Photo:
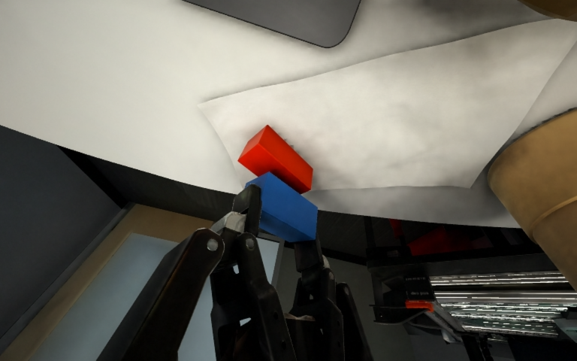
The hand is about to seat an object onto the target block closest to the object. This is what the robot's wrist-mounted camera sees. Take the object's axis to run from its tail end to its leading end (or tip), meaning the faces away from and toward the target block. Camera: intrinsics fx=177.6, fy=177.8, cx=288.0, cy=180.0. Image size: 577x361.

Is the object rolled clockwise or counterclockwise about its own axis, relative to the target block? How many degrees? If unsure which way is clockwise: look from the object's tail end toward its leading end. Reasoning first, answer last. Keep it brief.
Across its leading end, its midline runs from [256, 177] to [305, 210]
Matched to the target block, that would run from [256, 177] to [306, 209]
So it's rolled about 2° clockwise
So: Clockwise, 2°
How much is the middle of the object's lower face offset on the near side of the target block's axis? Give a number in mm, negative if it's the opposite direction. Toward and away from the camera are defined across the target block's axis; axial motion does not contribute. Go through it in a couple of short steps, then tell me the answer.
Leading end at [283, 195], target block at [275, 176]
Gap along the axis ≈ 8.1 mm
Pushed straight on, it lands at [285, 188]
Its miss has a component of 8.7 px to the far side
Scale that way ≈ 0.78 px/mm
Offset = 8.7 / 0.78 = 11.2 mm
So: -11.2
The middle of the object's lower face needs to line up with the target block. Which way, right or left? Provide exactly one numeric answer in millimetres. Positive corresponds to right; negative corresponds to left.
-10.7
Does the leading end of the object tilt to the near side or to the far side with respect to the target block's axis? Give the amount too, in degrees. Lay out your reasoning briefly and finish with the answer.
Leading end at [283, 195]
20 mm back along its center line: [279, 217]
If it were straight, that would be at [279, 216]
The difference has a component of 1.7 px to the far side
At about 0.67 px/mm, that's 1.7 / 0.67 = 2.5 mm
Its tail end leans asin(2.5 / 20) = 7° that way, so its leading end points to the near side
So: Near side, 7°
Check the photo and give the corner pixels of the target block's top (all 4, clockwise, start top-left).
[236, 161], [258, 143], [311, 190], [288, 200]
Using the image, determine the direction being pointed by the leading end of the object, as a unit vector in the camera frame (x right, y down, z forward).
[0.16, -0.81, 0.57]
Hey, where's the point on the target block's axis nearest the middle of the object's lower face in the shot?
[273, 183]
